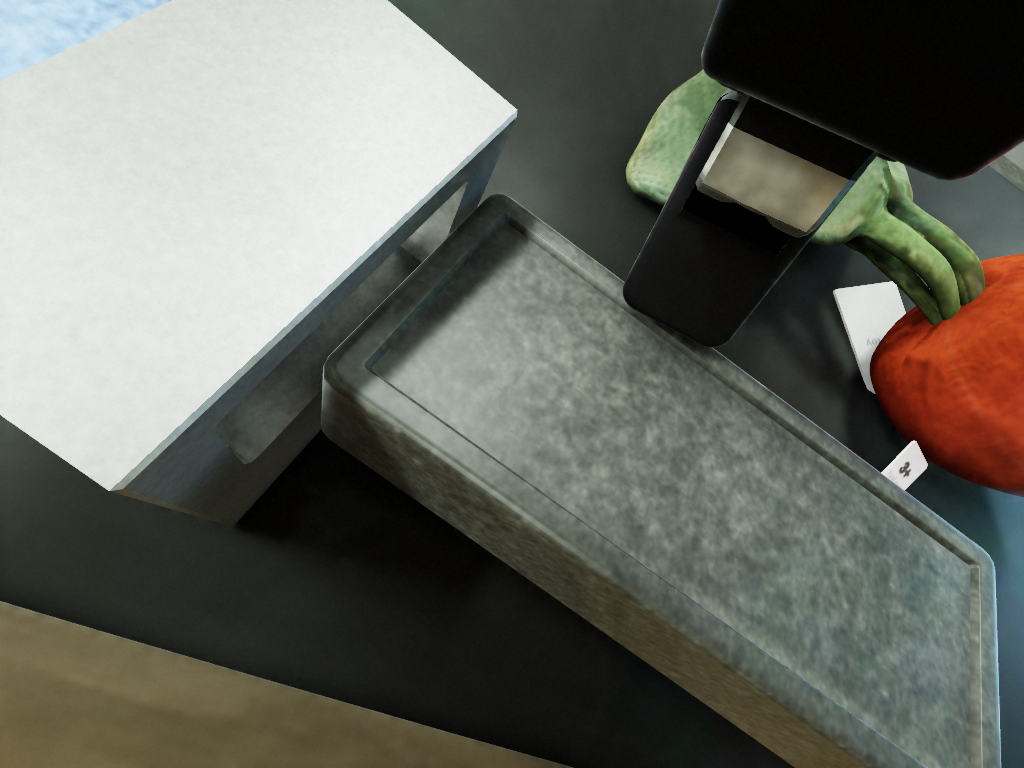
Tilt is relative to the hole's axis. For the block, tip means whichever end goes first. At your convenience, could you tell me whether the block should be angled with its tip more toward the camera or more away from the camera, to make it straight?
Toward
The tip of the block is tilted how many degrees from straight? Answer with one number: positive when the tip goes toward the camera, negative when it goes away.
-2°
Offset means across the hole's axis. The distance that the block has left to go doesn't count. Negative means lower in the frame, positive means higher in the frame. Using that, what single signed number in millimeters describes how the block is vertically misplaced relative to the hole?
+8.4 mm
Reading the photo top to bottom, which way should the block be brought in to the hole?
Toward the bottom
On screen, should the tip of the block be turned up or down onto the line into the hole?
up
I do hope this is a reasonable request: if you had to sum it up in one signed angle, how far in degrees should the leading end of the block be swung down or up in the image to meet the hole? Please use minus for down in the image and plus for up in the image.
+2°
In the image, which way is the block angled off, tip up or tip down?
Tip down
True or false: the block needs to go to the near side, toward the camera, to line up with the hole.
True
